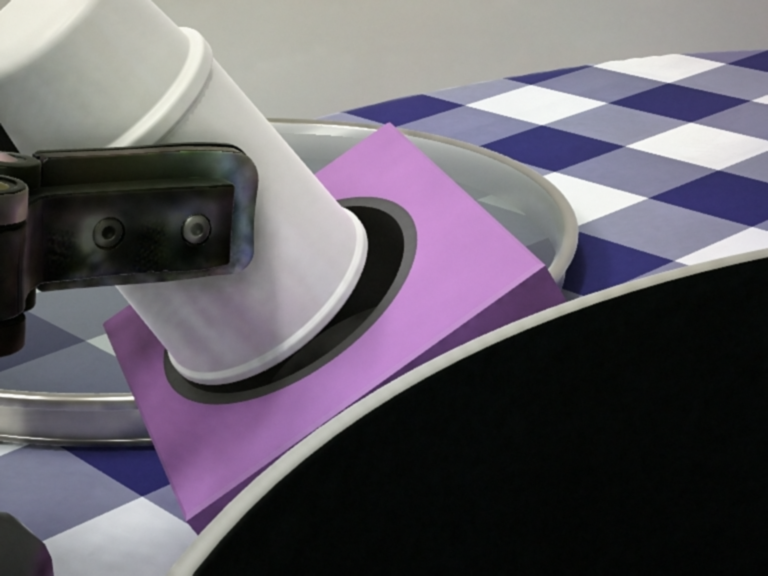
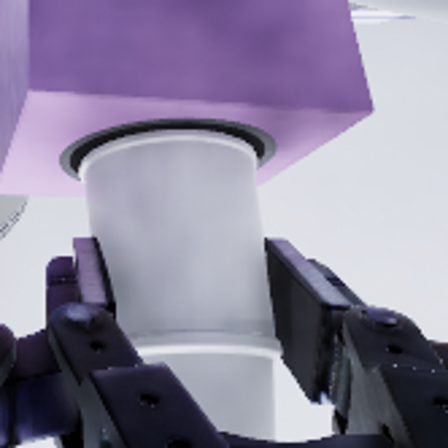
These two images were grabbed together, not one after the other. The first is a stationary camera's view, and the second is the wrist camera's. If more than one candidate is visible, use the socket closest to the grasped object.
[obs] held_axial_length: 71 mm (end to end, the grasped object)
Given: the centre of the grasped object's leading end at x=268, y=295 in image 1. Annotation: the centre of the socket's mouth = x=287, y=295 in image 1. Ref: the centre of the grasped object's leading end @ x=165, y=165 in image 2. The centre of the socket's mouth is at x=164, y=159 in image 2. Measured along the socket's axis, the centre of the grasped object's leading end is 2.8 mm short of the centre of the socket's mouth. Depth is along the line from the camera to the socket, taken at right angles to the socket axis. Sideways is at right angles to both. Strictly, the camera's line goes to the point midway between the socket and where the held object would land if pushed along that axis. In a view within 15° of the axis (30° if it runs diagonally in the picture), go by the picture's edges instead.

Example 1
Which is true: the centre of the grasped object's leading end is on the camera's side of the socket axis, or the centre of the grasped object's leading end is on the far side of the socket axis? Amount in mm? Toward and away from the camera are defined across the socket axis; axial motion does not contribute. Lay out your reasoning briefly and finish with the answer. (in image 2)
Image 2: leading end at x=165, y=165, socket at x=164, y=159
Image 1: leading end at x=268, y=295, socket at x=287, y=295
Let g be the gap along the axis, d the offset away from image 2's camera, and s the offset to the right in image 2
s ≈ 0.1 mm
In image 2 it looks 1.6 mm out along the axis: 0.94 g + 0.34 d = 1.6
In image 1 it looks -2.8 mm across the axis (right is positive): 0.93 d - 0.36 s = -2.8
Solving: g = 2.8 mm, d = -3.0 mm
Answer: Camera's side, 3.0 mm
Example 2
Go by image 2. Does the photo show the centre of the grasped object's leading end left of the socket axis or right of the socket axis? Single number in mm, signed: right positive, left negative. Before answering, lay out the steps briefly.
Leading end at x=165, y=165, socket at x=164, y=159
Gap along the axis ≈ 2.8 mm
Pushed straight in, it lands at x=164, y=155
Its miss has a component of 0.6 px right
Scale that way ≈ 3.78 px/mm
Offset = 0.6 / 3.78 = 0.2 mm
Answer: +0.2
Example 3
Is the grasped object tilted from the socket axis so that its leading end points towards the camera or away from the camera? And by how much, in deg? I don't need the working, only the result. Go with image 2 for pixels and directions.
Away, 3 degrees
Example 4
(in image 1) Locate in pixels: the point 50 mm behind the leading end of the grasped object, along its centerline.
x=106, y=100
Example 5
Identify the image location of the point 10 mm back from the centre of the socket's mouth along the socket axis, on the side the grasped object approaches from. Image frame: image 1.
x=259, y=257
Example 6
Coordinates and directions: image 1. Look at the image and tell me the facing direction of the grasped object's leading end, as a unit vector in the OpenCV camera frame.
[0.52, 0.68, 0.51]
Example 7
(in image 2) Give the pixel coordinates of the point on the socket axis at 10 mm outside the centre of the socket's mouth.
x=168, y=194
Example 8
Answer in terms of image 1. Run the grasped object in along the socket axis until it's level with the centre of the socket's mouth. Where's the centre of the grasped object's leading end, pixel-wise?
x=276, y=306
